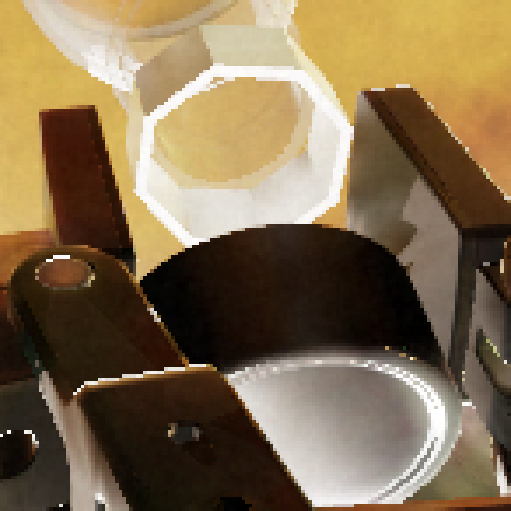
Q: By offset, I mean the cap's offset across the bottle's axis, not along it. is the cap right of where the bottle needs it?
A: no
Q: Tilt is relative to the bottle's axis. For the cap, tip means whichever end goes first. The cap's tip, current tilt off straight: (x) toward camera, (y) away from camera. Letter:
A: x
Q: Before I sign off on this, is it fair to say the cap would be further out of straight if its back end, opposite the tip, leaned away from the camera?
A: Yes
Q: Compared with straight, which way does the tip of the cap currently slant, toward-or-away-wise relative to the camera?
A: Toward the camera
